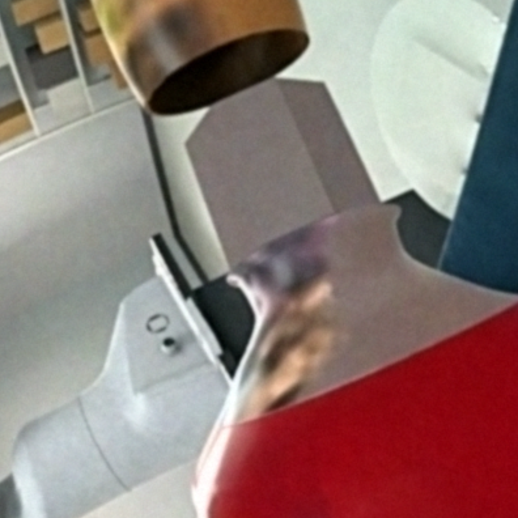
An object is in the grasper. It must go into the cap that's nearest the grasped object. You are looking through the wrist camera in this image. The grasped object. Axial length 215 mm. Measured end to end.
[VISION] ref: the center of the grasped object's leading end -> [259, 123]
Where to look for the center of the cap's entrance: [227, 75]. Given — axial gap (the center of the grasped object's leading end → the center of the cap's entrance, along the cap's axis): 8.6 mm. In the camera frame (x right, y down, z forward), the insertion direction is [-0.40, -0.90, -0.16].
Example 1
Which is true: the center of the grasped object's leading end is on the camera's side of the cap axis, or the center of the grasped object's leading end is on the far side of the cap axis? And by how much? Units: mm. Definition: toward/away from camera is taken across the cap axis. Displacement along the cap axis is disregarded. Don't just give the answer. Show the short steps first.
Leading end at [259, 123], cap at [227, 75]
Gap along the axis ≈ 8.6 mm
Pushed straight in, it lands at [239, 77]
Its miss has a component of 6.5 px away from the camera
Scale that way ≈ 1.86 px/mm
Offset = 6.5 / 1.86 = 3.5 mm
Final answer: 3.5 mm to the far side

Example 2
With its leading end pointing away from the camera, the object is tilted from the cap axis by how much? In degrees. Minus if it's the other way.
16

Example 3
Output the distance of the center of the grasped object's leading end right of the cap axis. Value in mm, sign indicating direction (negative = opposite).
1.5

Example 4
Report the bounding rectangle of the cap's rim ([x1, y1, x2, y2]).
[148, 31, 305, 114]

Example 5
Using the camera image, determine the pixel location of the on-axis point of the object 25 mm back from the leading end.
[319, 266]

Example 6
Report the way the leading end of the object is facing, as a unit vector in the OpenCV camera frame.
[-0.39, -0.92, 0.11]

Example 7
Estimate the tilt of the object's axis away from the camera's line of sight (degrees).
63

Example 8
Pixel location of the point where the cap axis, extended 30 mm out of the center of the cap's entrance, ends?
[305, 251]
